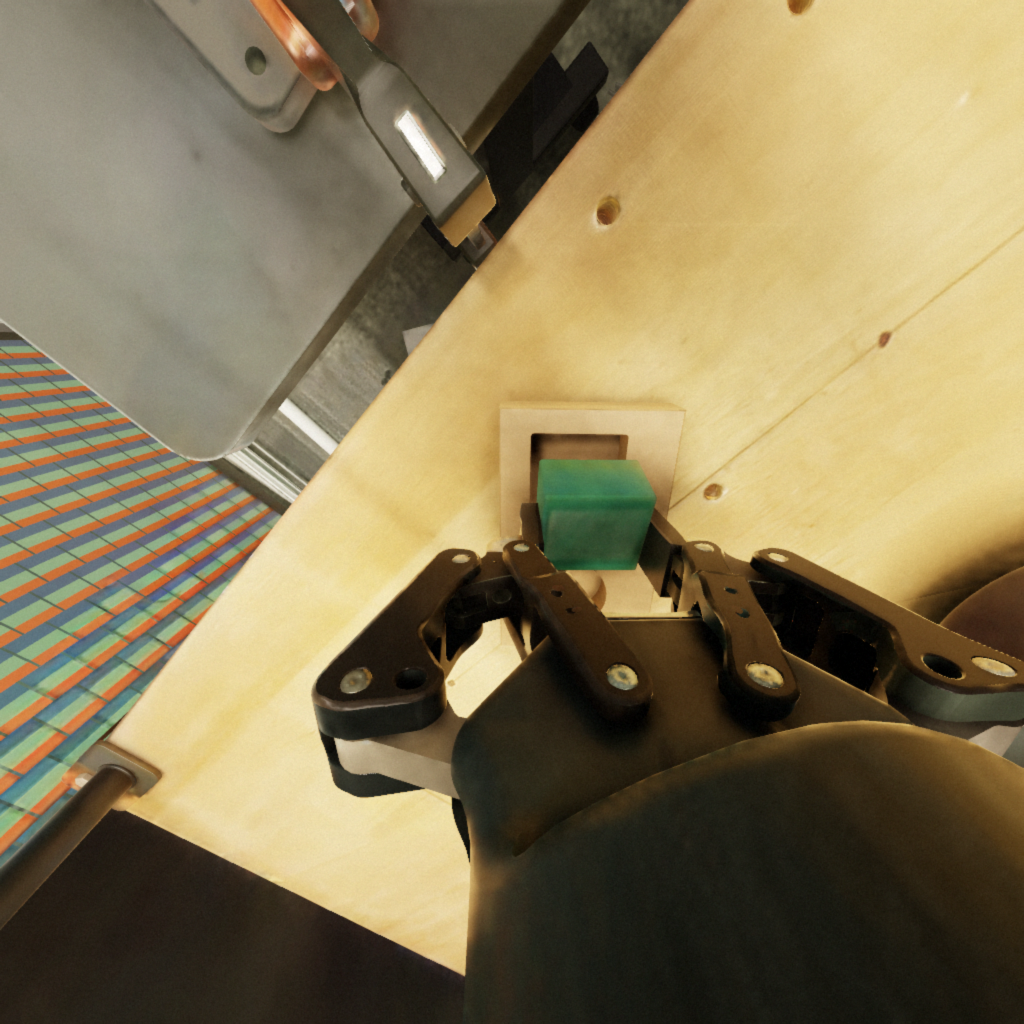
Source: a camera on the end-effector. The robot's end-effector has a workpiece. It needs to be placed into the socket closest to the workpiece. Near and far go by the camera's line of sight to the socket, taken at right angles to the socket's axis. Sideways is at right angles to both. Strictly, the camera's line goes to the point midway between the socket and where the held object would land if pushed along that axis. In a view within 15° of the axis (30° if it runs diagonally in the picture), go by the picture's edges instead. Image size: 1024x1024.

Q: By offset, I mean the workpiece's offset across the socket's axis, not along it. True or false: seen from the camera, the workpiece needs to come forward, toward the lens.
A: True
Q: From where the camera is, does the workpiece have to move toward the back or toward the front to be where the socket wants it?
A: front
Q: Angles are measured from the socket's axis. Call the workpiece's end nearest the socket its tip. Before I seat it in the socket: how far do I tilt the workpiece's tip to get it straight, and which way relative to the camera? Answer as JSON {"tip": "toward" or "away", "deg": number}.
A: {"tip": "away", "deg": 15}
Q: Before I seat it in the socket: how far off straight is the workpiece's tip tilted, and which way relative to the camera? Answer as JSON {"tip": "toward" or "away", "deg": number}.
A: {"tip": "toward", "deg": 15}
